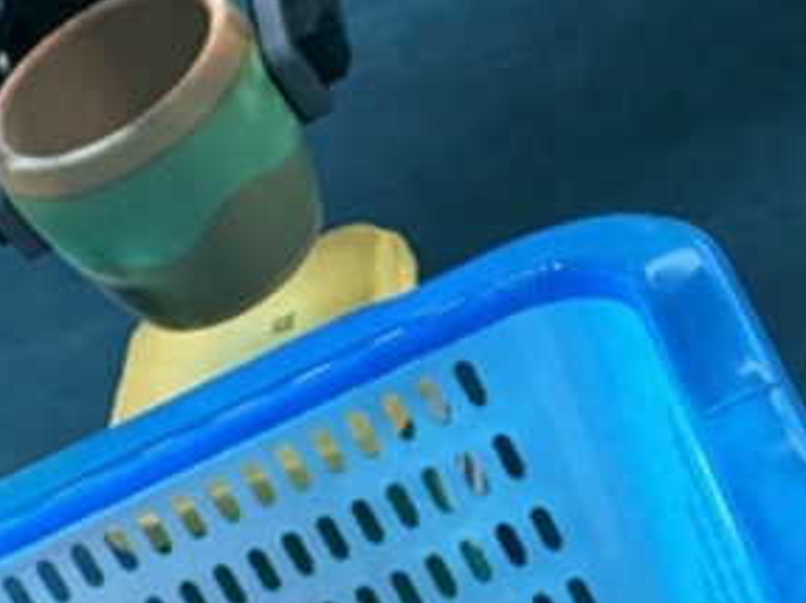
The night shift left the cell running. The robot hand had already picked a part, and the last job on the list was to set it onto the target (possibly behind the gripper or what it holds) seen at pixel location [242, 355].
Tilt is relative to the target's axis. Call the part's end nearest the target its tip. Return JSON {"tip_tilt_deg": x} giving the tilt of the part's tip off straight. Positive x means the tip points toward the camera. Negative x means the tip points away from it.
{"tip_tilt_deg": -8}
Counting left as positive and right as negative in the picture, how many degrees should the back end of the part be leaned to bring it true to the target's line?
-3°
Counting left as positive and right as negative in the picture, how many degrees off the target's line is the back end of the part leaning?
3°
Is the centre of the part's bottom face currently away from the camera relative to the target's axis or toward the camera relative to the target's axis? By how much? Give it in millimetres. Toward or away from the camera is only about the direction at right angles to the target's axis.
18 mm toward
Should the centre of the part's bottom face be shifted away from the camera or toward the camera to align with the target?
Away
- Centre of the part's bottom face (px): x=230, y=258
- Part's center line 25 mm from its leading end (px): x=171, y=172
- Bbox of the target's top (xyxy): [90, 207, 382, 517]
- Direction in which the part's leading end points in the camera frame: [0.48, 0.67, 0.57]
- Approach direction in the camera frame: [0.47, 0.76, 0.45]
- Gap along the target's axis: 30 mm
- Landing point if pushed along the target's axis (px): x=295, y=366
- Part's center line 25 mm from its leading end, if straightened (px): x=172, y=162
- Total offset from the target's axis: 20 mm
